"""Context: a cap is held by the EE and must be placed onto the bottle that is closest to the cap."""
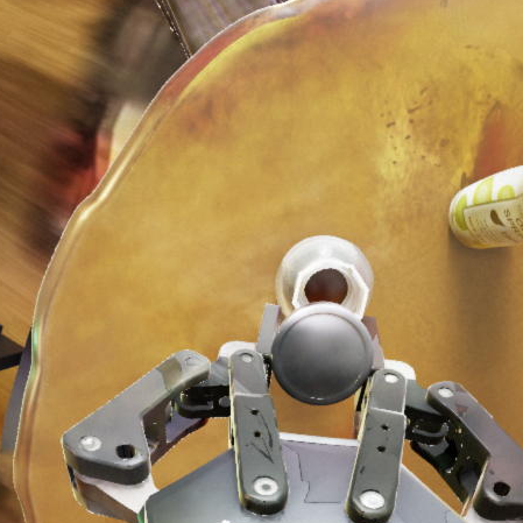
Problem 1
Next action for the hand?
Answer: Move the cap 4.2 mm right and 18.4 mm up in the image. Then slide it straight on.
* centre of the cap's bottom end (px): (320, 347)
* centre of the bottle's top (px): (330, 296)
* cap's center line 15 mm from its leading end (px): (322, 355)
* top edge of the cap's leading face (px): (320, 300)
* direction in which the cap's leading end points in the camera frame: [0.01, 0.20, 0.98]
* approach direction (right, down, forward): [0.00, 0.20, 0.98]
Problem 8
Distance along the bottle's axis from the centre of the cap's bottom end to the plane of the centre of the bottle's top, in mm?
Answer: Can't tell exactly when looking along the axis: about 0 to 20 mm. A look from the side would settle it.
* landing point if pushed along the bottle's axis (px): (319, 343)
